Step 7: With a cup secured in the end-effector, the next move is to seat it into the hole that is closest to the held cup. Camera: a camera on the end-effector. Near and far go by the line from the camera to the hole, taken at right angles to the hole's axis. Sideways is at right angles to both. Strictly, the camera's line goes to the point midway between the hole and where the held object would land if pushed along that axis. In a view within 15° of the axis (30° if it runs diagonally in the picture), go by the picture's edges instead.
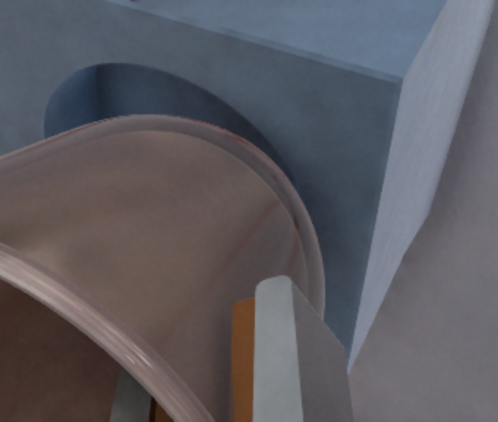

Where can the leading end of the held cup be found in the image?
(204, 223)

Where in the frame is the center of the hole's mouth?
(170, 191)

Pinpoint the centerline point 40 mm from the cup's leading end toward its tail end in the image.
(81, 369)

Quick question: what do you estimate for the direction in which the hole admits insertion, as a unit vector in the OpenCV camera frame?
[0.46, -0.66, 0.60]

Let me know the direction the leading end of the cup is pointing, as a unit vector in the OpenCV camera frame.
[0.41, -0.48, 0.77]

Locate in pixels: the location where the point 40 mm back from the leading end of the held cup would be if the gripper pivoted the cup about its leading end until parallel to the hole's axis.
(77, 408)

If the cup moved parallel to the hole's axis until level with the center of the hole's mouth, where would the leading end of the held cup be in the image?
(223, 196)

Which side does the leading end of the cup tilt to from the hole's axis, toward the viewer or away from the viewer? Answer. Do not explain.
away

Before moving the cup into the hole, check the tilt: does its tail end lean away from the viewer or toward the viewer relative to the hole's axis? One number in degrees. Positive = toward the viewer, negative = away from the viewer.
+14

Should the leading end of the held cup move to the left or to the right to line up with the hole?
left

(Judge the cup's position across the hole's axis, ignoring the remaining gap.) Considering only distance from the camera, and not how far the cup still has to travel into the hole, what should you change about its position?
Move it farther from the camera

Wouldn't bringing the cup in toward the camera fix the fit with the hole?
No

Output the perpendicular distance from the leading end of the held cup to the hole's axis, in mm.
11.6 mm
